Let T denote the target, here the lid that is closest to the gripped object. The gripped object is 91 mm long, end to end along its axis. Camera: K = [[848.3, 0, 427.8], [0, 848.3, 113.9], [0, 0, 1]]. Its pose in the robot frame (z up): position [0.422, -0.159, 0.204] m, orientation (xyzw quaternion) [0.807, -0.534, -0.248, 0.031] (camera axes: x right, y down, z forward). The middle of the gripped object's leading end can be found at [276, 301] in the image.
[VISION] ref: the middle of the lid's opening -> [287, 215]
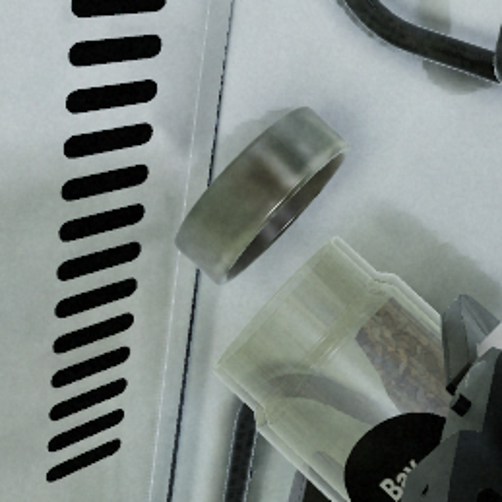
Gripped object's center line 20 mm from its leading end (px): [345, 365]
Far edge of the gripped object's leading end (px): [282, 302]
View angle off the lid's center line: 84°
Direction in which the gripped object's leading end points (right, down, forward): [-0.75, -0.66, 0.09]
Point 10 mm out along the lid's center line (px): [319, 244]
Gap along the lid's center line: 11.7 mm
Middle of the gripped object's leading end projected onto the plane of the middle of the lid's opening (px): [236, 264]
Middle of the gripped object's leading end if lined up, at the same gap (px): [325, 249]
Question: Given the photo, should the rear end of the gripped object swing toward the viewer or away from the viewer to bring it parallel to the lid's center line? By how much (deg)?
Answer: Away, 1°
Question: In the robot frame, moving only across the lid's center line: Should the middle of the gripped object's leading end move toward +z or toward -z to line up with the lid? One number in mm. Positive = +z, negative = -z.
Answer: -16.3
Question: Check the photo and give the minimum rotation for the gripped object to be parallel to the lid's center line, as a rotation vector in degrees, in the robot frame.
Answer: [1, 0, -1]
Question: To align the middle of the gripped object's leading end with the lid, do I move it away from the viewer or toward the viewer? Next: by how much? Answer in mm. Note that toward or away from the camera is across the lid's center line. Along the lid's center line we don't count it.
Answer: Can't tell exactly from this view: somewhere between 1.0 mm toward and 15.0 mm away. A closer look or another angle would help.
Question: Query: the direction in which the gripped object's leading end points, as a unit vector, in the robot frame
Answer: [0.29, 0.96, -0.01]
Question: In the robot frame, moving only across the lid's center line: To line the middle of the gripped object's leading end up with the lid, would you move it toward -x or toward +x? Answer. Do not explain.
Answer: +x
